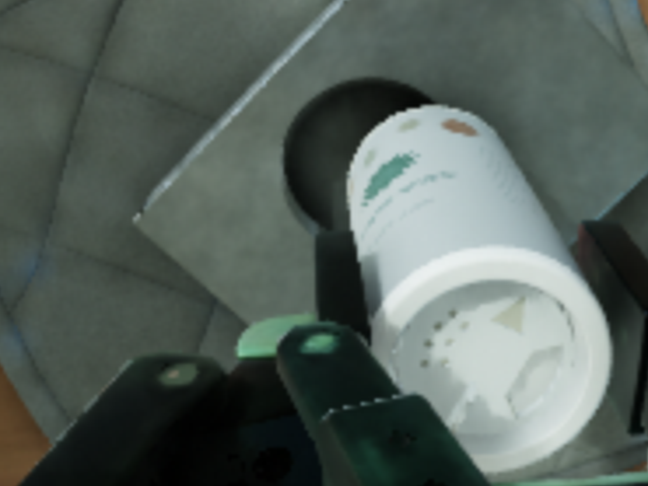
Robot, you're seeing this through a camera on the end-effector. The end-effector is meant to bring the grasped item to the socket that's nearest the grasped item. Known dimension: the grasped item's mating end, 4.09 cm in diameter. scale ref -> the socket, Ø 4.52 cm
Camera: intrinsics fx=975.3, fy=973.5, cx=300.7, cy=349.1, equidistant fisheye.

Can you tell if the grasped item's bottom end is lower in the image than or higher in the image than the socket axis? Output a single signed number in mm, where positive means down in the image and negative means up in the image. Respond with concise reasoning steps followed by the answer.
Leading end at [432, 186], socket at [371, 169]
Gap along the axis ≈ 3.1 mm
Pushed straight in, it lands at [430, 183]
Its miss has a component of 13.5 px down in the image
Scale that way ≈ 3.95 px/mm
Offset = 13.5 / 3.95 = 3.4 mm
Answer: 3.4

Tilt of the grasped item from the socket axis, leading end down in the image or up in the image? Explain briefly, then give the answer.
Leading end at [432, 186]
50 mm back along its center line: [458, 272]
If it were straight, that would be at [455, 250]
The difference has a component of 21.9 px down in the image
At about 4.85 px/mm, that's 21.9 / 4.85 = 4.5 mm
Its rear end leans asin(4.5 / 50) = 5° that way, so its leading end points up in the image
Answer: up

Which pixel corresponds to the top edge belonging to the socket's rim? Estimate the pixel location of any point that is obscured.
[373, 77]

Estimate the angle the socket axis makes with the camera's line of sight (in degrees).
13°

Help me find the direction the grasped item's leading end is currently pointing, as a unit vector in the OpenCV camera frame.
[0.02, -0.49, 0.87]
